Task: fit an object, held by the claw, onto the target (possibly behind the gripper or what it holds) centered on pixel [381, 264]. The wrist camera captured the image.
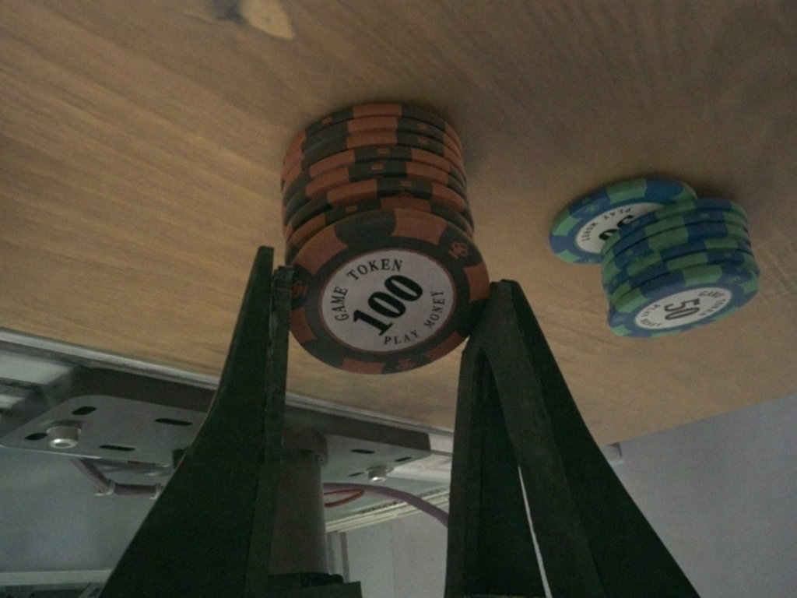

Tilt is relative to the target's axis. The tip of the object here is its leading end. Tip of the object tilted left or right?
Left

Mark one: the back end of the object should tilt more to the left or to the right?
left

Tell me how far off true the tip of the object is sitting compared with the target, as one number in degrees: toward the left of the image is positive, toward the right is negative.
2°

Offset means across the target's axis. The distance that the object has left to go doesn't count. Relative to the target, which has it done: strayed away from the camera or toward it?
toward

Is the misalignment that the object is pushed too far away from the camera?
No

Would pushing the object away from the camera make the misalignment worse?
No

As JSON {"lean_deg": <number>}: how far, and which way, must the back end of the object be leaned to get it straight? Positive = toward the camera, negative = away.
{"lean_deg": -23}

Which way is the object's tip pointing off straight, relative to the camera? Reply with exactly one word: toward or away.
away

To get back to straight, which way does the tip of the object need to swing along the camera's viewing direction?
Toward the camera
